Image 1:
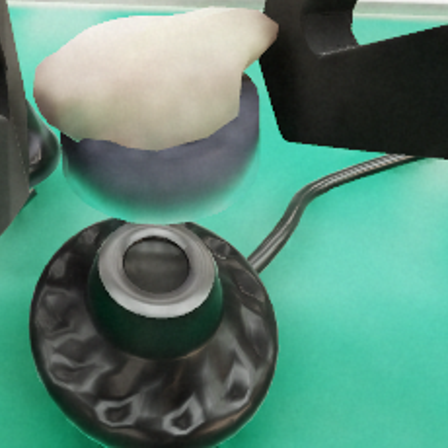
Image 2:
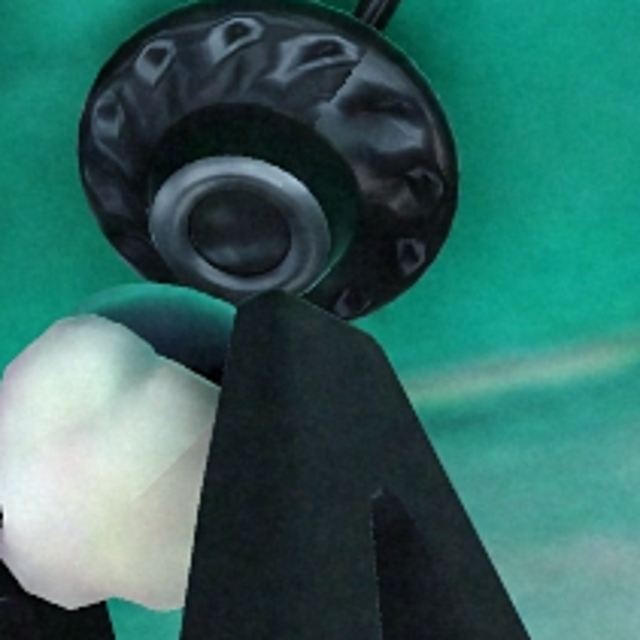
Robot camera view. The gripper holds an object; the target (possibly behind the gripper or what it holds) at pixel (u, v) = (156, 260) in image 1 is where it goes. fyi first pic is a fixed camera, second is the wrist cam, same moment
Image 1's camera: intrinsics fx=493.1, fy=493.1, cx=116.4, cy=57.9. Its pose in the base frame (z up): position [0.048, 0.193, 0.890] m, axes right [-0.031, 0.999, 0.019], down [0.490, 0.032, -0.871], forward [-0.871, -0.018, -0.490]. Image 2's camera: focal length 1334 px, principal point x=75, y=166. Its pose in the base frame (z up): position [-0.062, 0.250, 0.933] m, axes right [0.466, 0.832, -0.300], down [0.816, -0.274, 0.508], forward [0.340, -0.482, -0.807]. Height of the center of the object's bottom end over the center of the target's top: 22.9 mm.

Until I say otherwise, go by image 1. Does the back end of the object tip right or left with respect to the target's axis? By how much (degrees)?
Left, 6°

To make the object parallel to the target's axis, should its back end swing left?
No

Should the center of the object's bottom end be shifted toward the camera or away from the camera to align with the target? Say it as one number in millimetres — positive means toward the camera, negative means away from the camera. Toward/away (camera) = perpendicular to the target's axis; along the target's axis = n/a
-2

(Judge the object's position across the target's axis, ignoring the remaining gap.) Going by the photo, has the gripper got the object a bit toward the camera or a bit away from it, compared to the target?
A bit toward the camera, 2 mm.

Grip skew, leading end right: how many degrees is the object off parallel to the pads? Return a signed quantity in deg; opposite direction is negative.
1

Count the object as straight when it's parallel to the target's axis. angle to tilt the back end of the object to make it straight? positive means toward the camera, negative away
+3°

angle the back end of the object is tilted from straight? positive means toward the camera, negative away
-3°

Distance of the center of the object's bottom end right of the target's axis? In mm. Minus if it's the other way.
-1

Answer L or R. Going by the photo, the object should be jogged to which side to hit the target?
R
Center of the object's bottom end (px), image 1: x=159, y=152
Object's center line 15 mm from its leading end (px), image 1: x=154, y=47
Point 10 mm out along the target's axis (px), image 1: x=160, y=214
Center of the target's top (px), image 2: x=237, y=237
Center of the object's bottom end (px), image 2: x=181, y=404
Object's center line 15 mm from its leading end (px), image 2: x=114, y=525
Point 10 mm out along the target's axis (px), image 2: x=215, y=296
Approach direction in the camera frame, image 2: [0.30, -0.51, 0.81]
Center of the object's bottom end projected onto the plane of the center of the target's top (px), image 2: x=235, y=254
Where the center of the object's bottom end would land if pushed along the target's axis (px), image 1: x=149, y=270

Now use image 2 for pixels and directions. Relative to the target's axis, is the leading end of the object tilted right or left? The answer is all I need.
Right

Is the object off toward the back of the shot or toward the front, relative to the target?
Toward the back

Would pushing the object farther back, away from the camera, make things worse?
Yes
